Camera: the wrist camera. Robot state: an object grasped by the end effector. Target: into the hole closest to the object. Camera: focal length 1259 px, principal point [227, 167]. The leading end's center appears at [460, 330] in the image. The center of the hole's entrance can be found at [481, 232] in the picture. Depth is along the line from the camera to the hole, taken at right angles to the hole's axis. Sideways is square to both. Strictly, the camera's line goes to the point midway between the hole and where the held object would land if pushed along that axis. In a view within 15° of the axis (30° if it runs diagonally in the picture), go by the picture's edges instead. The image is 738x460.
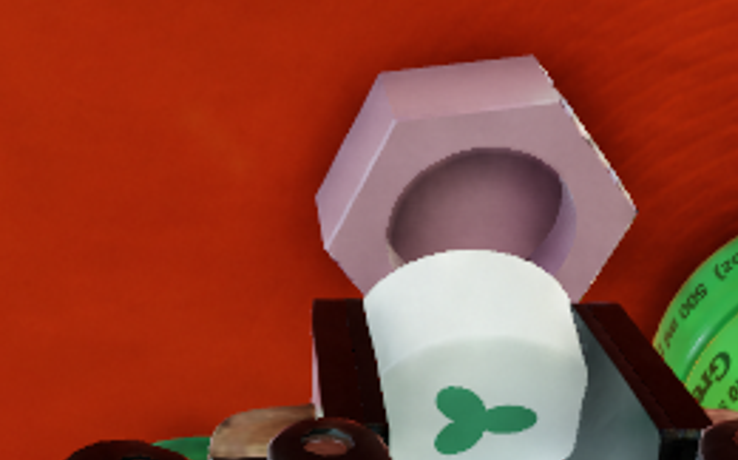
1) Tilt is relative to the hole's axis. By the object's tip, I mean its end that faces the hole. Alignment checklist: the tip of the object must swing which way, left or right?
left
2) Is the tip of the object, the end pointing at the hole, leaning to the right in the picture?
Yes
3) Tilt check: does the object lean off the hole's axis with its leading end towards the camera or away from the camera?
towards
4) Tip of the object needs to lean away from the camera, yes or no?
Yes
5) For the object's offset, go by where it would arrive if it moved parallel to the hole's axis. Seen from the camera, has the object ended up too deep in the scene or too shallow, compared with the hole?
Too shallow
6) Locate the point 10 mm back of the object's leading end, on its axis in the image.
[470, 383]
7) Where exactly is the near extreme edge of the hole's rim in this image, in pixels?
[454, 153]
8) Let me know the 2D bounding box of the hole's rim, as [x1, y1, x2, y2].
[386, 147, 576, 310]
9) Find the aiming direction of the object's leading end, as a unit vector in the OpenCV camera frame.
[0.01, -0.60, 0.80]
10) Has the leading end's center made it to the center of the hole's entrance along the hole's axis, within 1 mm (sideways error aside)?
no
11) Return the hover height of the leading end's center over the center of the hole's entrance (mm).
39
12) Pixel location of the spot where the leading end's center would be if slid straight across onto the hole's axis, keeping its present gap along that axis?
[537, 376]
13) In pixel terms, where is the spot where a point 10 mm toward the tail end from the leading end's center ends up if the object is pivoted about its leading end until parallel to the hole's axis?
[474, 375]
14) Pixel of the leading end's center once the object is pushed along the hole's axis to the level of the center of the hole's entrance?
[416, 190]
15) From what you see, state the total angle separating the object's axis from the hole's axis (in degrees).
9
